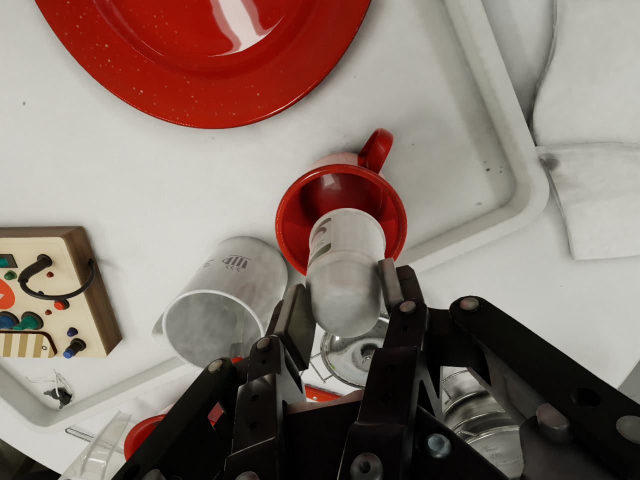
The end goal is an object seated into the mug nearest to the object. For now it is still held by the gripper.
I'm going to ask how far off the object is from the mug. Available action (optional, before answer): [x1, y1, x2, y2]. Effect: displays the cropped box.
[240, 60, 500, 320]
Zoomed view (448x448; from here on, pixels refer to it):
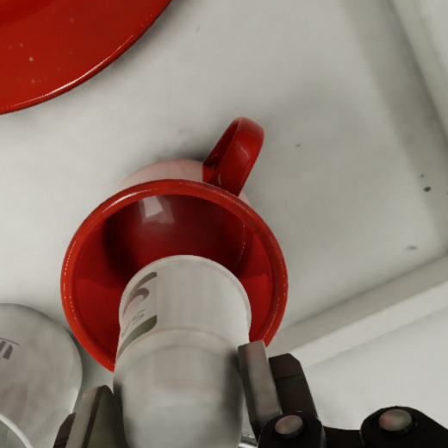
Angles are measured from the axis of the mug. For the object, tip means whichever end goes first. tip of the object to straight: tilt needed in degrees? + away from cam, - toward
+2°
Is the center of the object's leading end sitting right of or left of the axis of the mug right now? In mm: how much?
5 mm right
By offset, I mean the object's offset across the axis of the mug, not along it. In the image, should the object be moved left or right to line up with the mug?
Left
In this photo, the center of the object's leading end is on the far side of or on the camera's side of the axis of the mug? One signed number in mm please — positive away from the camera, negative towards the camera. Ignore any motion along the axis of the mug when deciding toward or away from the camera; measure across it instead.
-6
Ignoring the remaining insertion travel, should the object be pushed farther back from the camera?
Yes.
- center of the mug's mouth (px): x=172, y=295
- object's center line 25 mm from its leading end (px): x=183, y=350
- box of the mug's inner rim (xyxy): [70, 193, 276, 384]
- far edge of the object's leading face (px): x=180, y=371
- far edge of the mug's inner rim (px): x=166, y=384
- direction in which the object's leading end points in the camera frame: [0.08, -0.43, 0.90]
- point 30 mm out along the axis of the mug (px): x=169, y=326
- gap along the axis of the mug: 32 mm
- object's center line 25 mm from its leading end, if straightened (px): x=183, y=347
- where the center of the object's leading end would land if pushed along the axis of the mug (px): x=185, y=282
